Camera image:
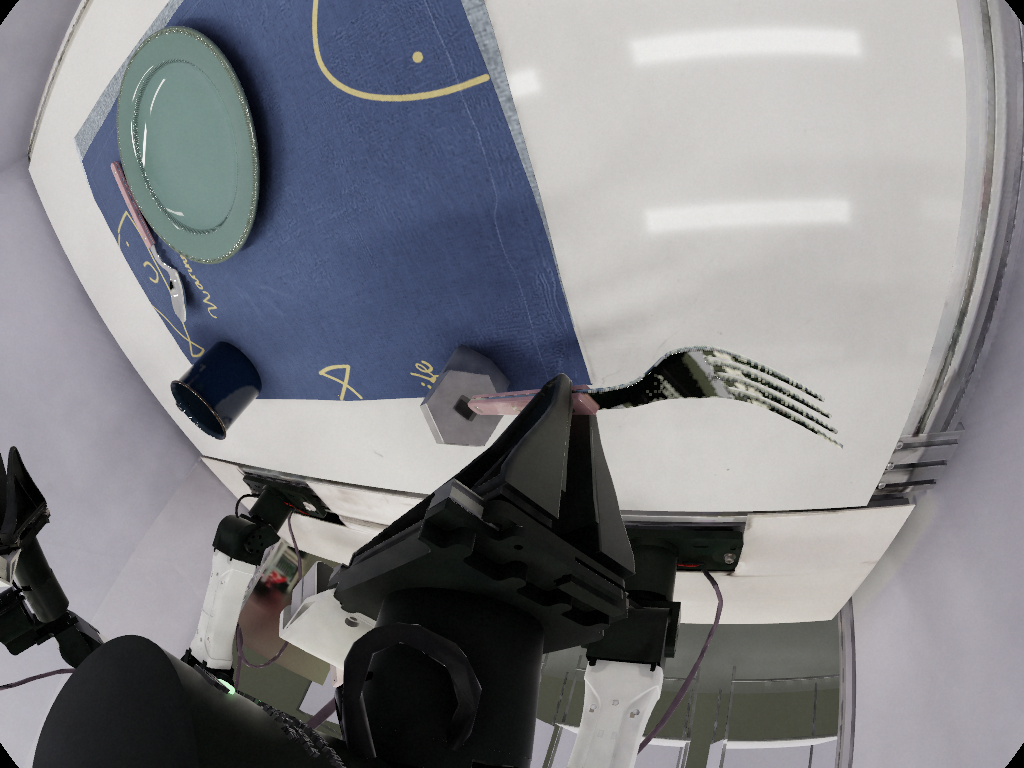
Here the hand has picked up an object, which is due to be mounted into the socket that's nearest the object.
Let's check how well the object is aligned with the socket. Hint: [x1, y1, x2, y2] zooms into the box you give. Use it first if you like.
[430, 370, 530, 470]
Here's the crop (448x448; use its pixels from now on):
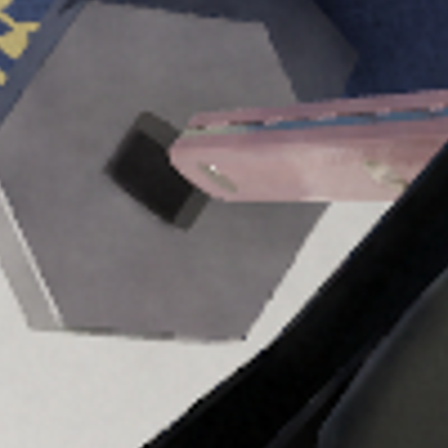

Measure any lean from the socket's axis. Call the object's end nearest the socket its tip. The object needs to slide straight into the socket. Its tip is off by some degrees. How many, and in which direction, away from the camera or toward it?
3 degrees, toward the camera.

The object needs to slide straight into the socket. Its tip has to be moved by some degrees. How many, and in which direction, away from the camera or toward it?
3 degrees, away from the camera.

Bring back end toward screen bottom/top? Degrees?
Toward screen top, 6°
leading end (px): (199, 157)
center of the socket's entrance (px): (165, 170)
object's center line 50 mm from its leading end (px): (367, 149)
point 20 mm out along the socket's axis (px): (209, 157)
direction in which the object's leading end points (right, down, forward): [-0.48, 0.06, 0.88]
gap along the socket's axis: 14 mm
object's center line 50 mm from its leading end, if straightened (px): (335, 114)
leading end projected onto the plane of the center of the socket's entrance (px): (168, 167)
